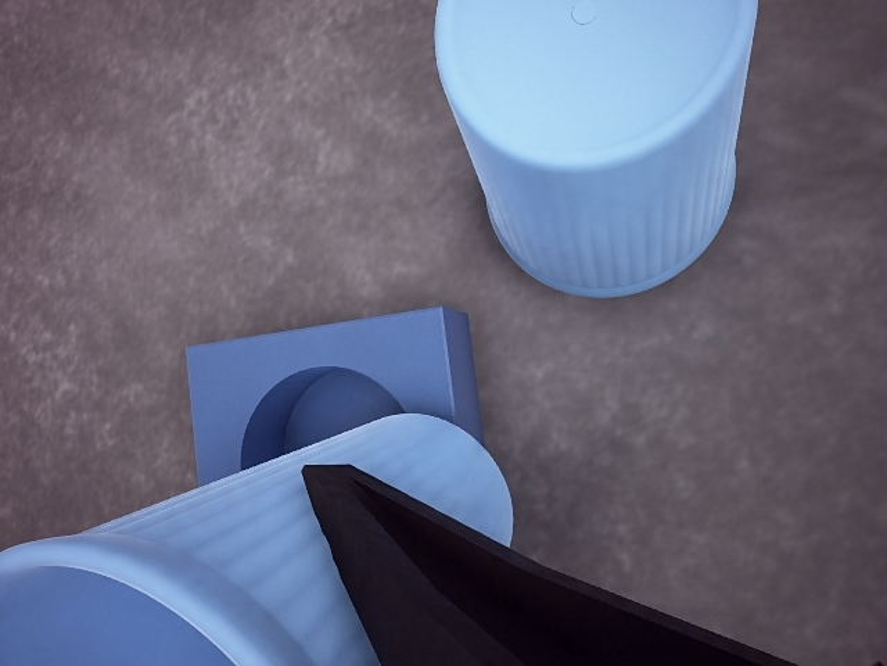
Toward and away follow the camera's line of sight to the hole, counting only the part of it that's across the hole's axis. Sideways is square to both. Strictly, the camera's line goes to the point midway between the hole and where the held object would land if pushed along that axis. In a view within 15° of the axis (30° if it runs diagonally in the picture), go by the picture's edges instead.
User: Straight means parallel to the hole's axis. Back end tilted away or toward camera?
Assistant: away
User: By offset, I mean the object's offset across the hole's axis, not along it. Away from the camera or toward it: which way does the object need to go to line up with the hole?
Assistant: away
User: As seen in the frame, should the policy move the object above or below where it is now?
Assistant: Above
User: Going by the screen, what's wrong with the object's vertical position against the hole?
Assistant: It's low
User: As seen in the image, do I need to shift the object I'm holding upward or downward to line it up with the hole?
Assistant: upward
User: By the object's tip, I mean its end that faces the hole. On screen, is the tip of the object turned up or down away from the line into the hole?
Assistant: up
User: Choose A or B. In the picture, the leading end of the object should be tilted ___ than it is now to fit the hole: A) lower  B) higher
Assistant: A
